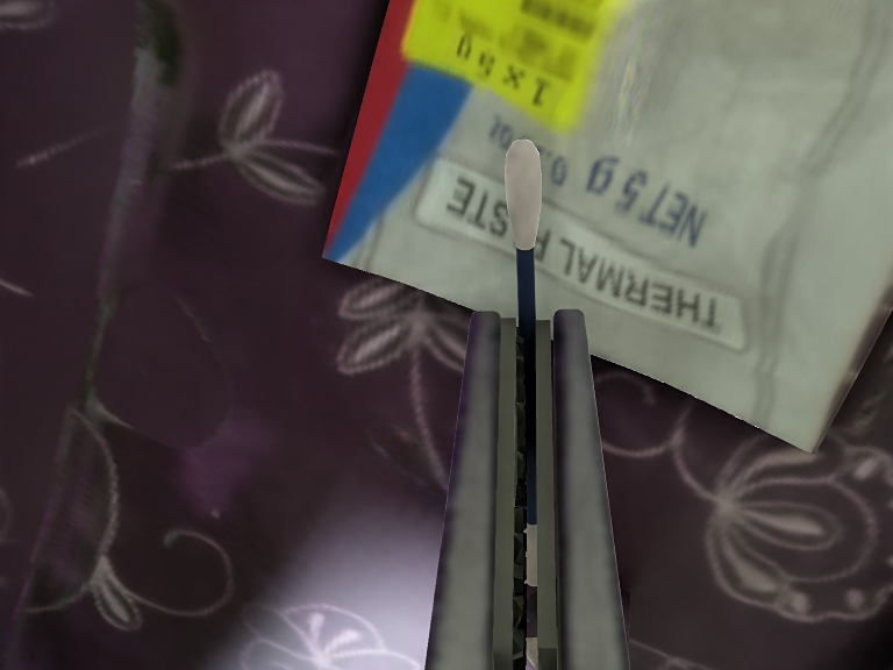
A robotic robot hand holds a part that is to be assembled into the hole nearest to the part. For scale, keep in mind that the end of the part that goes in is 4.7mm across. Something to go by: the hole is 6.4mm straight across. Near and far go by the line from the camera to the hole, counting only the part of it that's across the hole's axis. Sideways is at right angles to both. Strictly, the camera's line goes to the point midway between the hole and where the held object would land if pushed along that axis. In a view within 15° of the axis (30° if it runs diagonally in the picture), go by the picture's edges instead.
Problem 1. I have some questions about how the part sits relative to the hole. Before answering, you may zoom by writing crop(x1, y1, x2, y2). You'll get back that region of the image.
crop(370, 430, 600, 660)
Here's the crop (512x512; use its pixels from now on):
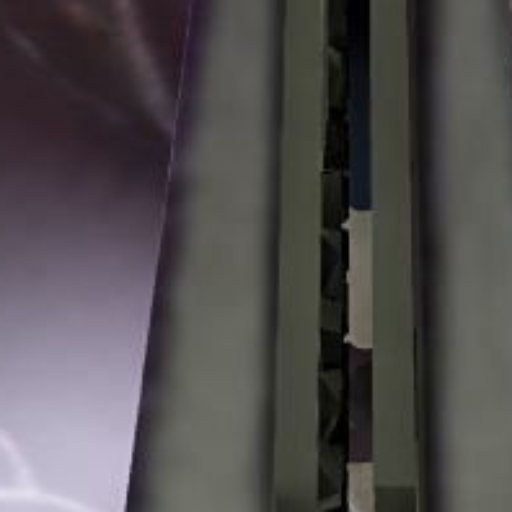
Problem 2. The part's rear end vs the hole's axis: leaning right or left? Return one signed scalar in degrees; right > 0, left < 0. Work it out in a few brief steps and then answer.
Leading end at (365, 341)
30 mm back along its center line: (358, 41)
If it were straight, that would be at (192, 65)
The difference has a component of 151.2 px right
At about 14.83 px/mm, that's 151.2 / 14.83 = 10.2 mm
Its rear end leans asin(10.2 / 30) = 20° that way, so its leading end points left
Answer: 20
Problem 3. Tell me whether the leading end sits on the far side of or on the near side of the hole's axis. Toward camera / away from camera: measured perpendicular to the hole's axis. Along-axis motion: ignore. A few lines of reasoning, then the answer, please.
Leading end at (365, 341), hole at (375, 393)
Gap along the axis ≈ 1.6 mm
Pushed straight in, it lands at (374, 354)
Its miss has a component of 32.8 px to the far side
Scale that way ≈ 9.89 px/mm
Offset = 32.8 / 9.89 = 3.3 mm
Answer: Far side
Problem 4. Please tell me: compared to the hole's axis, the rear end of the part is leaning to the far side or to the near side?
Near side
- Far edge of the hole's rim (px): (358, 366)
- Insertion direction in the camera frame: [0.44, 0.74, 0.51]
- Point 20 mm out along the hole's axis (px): (262, 216)
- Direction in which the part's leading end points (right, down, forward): [0.07, 0.80, 0.59]
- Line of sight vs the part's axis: 40°
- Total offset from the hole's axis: 3.6 mm
